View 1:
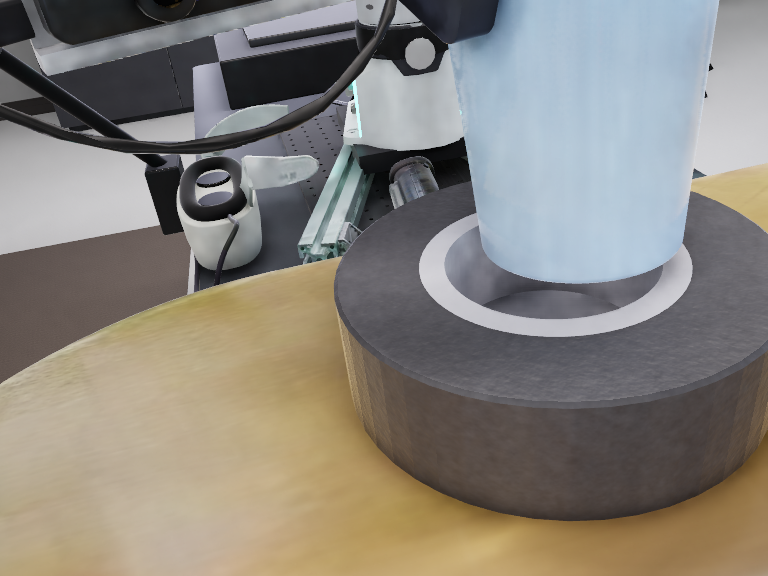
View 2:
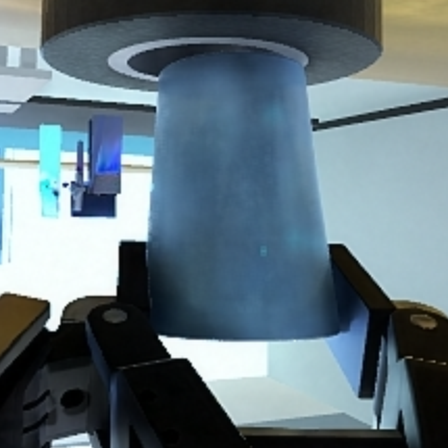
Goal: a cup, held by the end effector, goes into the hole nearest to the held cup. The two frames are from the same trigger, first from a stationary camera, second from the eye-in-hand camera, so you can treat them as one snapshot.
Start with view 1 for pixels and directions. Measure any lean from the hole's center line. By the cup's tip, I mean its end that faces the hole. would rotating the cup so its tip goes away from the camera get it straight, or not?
yes
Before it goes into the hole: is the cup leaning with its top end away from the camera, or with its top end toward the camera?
away
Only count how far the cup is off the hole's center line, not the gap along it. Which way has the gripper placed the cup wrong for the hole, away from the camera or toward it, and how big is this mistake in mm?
Away from the camera, 3.7 mm.
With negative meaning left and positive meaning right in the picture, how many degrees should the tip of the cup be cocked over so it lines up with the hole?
-2°
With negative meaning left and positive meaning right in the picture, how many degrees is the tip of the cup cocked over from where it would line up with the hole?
2°
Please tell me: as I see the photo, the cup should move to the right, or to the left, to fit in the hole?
To the left
